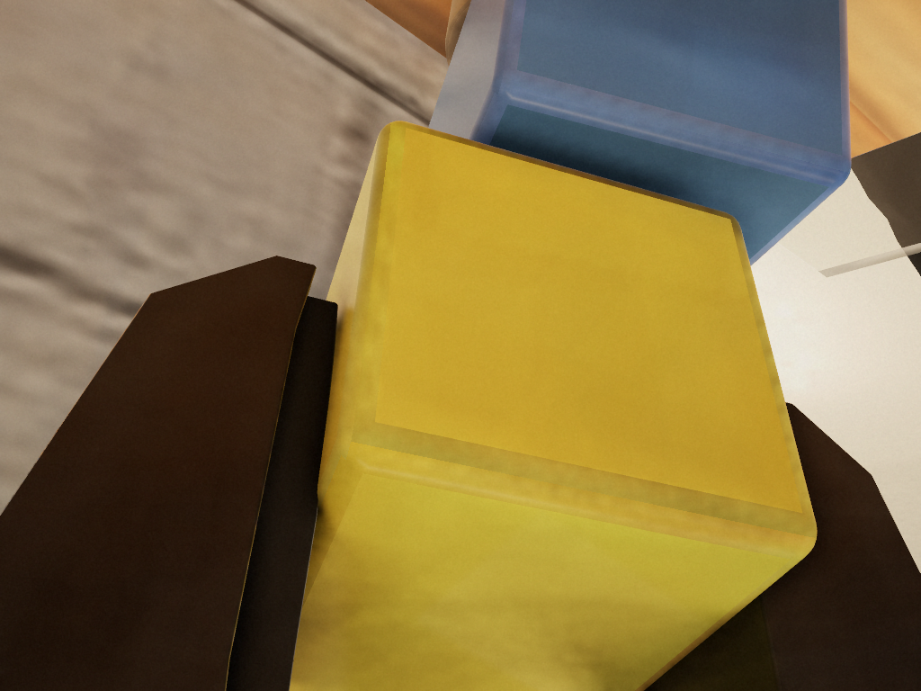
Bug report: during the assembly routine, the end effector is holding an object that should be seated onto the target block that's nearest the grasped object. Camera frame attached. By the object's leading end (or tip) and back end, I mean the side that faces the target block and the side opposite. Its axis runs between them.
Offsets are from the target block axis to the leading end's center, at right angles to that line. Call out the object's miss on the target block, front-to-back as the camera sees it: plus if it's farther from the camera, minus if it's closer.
-1.1 mm
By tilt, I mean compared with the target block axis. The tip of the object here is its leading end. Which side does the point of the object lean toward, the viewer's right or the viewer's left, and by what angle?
The viewer's left, 6°
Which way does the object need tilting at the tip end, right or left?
Right
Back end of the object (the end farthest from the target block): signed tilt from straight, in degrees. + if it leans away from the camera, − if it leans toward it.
-18°
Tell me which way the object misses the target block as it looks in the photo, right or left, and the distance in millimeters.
Left, 9.0 millimeters
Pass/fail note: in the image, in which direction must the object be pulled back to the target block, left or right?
Right
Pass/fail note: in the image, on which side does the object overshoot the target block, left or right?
Left
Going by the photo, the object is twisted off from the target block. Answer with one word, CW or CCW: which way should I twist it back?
CCW
